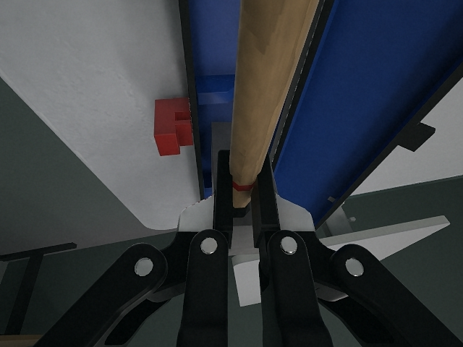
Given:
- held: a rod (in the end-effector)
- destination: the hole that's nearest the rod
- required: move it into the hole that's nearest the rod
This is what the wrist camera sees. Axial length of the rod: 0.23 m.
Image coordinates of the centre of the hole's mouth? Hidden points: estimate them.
(236,205)
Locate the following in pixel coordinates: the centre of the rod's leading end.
(238,197)
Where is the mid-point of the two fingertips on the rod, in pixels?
(241,163)
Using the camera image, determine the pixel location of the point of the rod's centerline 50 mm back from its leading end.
(249,142)
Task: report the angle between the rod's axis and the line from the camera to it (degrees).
21°
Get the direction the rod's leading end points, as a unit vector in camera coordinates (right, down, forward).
[-0.04, 0.46, 0.89]
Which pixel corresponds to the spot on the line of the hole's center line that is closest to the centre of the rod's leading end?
(238,197)
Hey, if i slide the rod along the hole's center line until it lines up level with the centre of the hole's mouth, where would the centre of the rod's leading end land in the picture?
(237,205)
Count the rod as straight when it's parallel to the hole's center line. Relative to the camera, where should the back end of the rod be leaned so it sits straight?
Away from the camera
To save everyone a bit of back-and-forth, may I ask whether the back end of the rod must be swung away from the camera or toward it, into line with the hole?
Away
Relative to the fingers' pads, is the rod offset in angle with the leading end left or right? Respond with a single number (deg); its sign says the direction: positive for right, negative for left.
0
